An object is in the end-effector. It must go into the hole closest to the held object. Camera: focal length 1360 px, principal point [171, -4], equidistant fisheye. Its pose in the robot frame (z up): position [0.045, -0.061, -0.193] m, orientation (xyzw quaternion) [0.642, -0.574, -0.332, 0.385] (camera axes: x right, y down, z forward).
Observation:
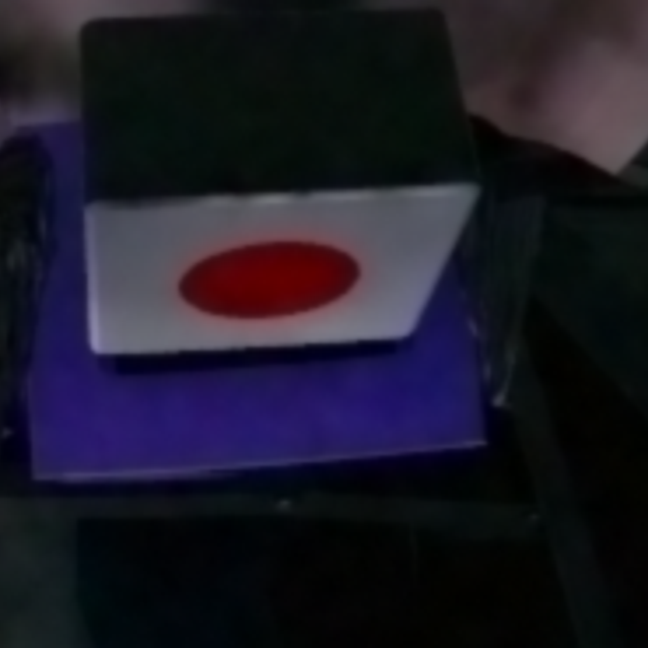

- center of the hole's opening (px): [250, 277]
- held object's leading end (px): [246, 270]
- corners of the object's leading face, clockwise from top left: [85, 202], [389, 187], [413, 339], [90, 357]
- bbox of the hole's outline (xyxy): [87, 176, 415, 377]
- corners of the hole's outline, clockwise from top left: [87, 201], [398, 176], [415, 352], [98, 377]
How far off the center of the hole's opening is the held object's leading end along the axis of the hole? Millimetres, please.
Hard to tell from nearly end-on: roughly 0 to 18 mm. A side view would help.
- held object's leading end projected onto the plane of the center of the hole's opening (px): [246, 274]
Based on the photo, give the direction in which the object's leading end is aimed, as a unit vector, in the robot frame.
[-0.98, -0.10, 0.15]
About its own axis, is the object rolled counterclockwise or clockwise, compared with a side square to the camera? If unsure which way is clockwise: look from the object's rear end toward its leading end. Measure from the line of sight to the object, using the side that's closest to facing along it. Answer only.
counterclockwise
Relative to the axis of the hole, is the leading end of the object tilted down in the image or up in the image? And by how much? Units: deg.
21° down
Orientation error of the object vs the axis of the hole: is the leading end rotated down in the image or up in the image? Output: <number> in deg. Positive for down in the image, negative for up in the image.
21
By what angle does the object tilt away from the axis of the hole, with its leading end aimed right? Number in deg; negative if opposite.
-4
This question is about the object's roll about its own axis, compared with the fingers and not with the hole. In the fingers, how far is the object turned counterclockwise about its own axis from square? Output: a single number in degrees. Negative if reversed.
3
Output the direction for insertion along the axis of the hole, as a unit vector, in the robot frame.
[-0.96, -0.18, -0.21]
